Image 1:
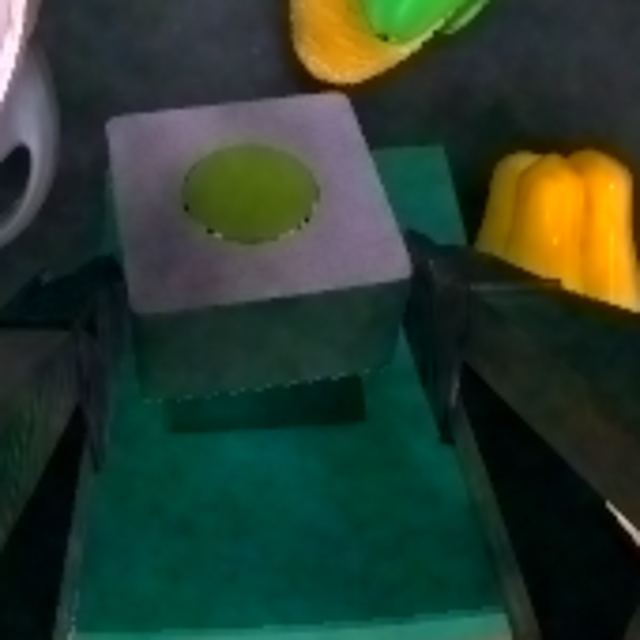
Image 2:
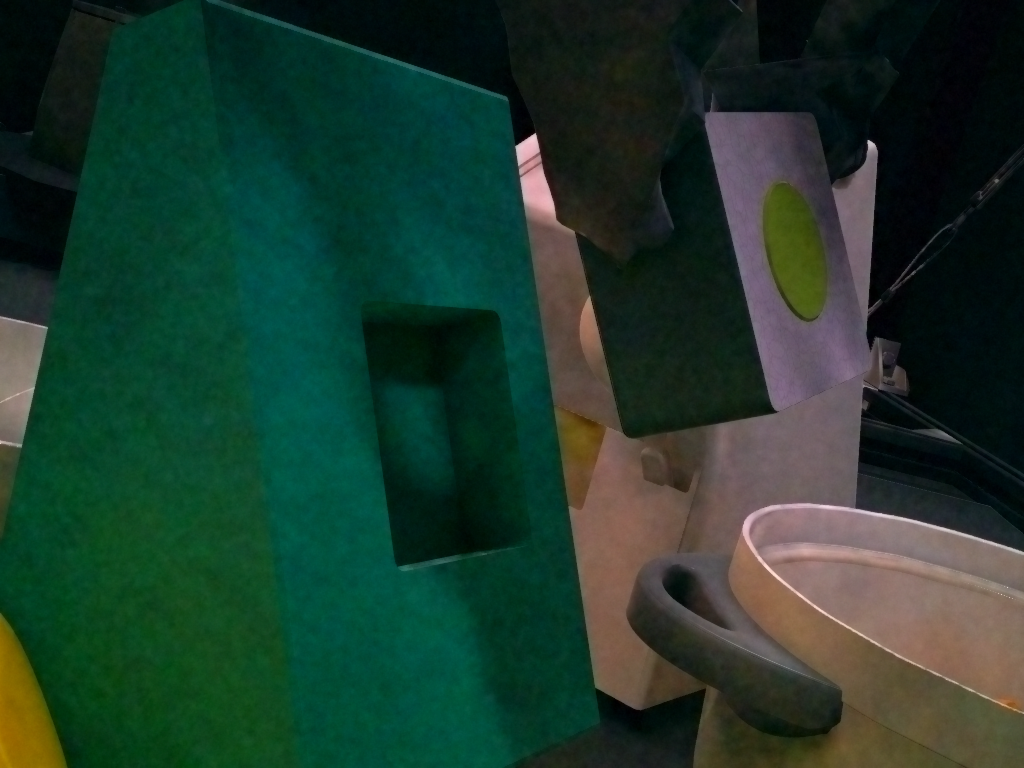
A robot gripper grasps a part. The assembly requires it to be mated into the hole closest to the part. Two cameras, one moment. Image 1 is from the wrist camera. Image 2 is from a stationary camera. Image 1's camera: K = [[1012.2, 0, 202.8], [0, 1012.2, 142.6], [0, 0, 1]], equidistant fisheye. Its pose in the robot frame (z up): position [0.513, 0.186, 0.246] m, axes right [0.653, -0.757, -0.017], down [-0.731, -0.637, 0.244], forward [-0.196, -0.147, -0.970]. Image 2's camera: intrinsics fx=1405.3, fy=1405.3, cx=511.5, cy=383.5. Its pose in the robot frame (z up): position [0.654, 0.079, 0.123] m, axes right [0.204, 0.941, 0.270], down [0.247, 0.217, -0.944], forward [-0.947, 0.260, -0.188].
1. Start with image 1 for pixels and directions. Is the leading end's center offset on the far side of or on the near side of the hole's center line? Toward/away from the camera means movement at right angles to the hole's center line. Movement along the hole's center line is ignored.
Near side

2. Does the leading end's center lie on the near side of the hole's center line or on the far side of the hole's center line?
Near side
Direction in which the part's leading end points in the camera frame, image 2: [-0.81, 0.18, 0.56]

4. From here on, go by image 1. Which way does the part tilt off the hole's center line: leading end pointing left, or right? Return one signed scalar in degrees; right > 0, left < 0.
-4
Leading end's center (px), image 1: (247, 288)
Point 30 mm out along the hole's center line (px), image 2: (632, 398)
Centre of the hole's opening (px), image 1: (263, 343)

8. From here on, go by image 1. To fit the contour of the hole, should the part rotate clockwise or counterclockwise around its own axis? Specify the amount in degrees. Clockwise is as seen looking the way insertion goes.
Clockwise, 8°
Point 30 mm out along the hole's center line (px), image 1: (255, 236)

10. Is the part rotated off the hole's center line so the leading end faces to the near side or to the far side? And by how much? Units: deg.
Far side, 1°
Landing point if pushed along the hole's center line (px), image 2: (444, 332)
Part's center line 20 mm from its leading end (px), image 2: (787, 253)
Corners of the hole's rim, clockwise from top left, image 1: (166, 272), (353, 259), (374, 421), (162, 434)
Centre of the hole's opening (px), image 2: (452, 430)
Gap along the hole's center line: 35.0 mm

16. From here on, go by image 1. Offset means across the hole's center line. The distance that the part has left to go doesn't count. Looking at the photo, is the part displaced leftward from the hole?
Yes

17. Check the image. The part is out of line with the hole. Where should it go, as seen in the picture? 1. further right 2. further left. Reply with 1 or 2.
1
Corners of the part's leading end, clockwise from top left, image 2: (553, 158), (682, 151), (739, 395), (621, 442)

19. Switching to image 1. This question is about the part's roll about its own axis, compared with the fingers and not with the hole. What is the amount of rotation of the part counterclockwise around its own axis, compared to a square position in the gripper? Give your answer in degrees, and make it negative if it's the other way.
7
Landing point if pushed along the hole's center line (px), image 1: (258, 410)
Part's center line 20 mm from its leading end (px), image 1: (249, 197)
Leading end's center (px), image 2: (654, 286)
